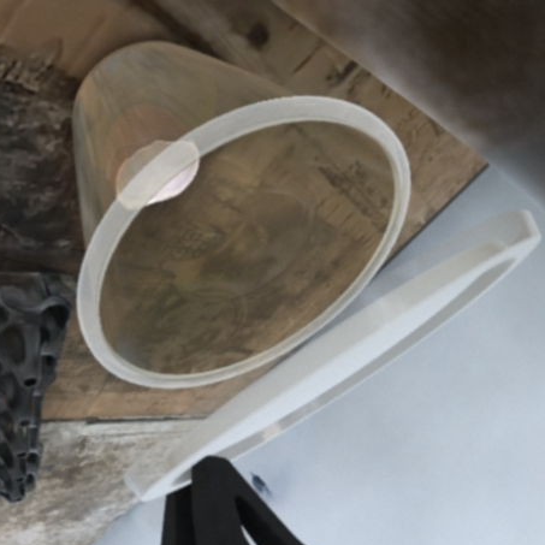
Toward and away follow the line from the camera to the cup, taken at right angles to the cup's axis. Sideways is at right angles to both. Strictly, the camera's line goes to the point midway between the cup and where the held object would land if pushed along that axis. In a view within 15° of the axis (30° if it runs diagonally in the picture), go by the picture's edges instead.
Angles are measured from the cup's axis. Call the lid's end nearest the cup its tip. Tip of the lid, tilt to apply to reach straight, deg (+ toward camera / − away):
-12°
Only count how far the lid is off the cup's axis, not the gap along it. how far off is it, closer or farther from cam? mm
closer, 4.5 mm
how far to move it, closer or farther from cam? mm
farther, 4.5 mm
